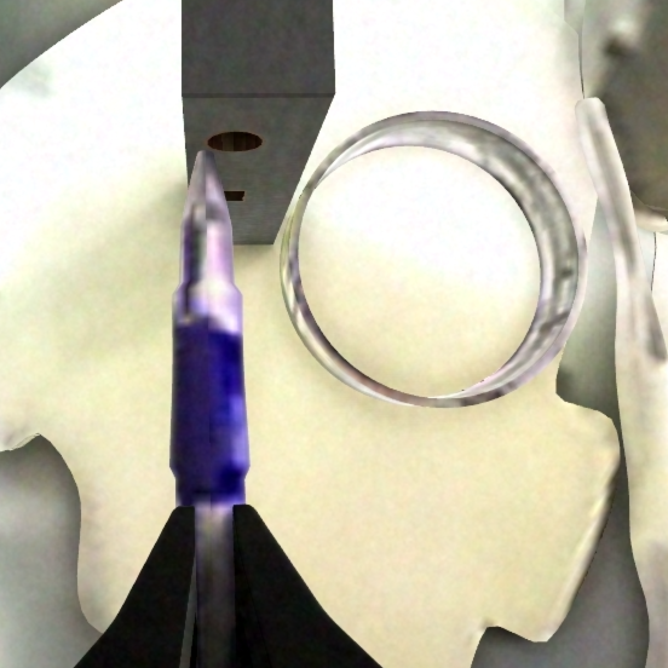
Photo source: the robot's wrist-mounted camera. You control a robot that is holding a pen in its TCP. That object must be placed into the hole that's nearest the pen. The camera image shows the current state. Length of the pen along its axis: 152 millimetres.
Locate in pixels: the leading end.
(205, 153)
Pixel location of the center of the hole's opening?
(234, 142)
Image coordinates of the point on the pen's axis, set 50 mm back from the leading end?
(211, 437)
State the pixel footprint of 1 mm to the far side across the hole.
2.2
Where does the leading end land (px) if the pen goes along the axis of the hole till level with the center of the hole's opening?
(205, 134)
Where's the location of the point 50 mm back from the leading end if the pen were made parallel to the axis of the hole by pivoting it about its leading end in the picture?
(207, 437)
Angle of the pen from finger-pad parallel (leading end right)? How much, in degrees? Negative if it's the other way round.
0
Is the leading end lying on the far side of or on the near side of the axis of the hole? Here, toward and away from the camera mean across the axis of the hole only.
near side
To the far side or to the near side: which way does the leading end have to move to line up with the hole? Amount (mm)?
far side, 3.9 mm
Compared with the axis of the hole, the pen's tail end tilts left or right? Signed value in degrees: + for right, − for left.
1
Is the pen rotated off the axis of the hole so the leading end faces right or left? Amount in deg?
left, 1 degree
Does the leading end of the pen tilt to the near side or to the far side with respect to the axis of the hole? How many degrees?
far side, 3 degrees
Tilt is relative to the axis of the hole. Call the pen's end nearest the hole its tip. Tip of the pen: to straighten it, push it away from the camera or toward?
Toward
